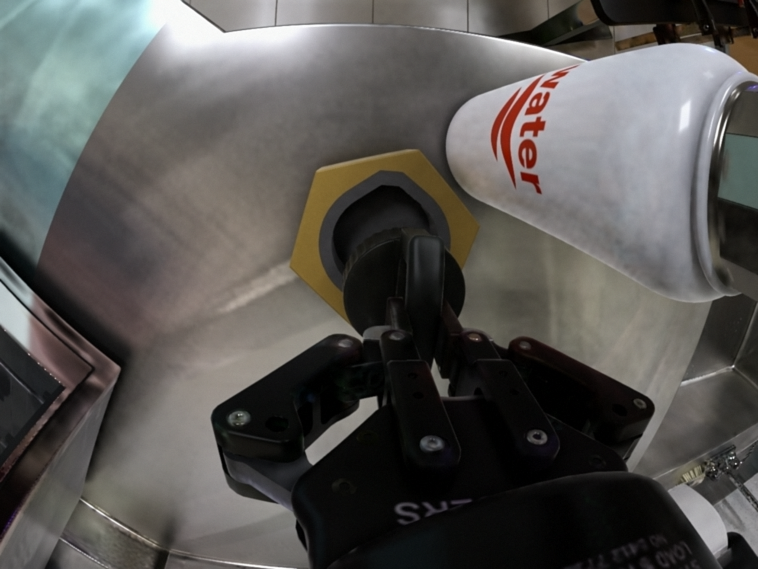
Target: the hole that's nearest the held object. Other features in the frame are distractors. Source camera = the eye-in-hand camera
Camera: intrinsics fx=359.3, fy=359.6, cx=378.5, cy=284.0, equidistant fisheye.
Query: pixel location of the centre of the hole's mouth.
(385, 245)

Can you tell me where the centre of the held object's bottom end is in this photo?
(400, 283)

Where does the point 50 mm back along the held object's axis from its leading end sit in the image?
(415, 322)

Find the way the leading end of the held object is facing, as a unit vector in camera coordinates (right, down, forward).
[-0.09, -0.37, 0.93]

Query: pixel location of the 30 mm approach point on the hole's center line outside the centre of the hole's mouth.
(390, 259)

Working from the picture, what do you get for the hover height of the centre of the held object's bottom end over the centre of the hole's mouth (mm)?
27.2 mm

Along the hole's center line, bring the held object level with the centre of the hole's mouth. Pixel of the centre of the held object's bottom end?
(394, 268)

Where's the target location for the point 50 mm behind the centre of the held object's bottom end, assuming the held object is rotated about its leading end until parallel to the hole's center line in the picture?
(414, 322)

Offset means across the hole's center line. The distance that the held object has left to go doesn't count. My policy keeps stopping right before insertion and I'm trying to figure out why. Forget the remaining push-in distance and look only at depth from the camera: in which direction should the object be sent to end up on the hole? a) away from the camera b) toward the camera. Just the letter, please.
b

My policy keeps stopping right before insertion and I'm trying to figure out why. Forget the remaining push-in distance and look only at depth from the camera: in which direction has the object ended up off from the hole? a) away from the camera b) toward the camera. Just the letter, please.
a
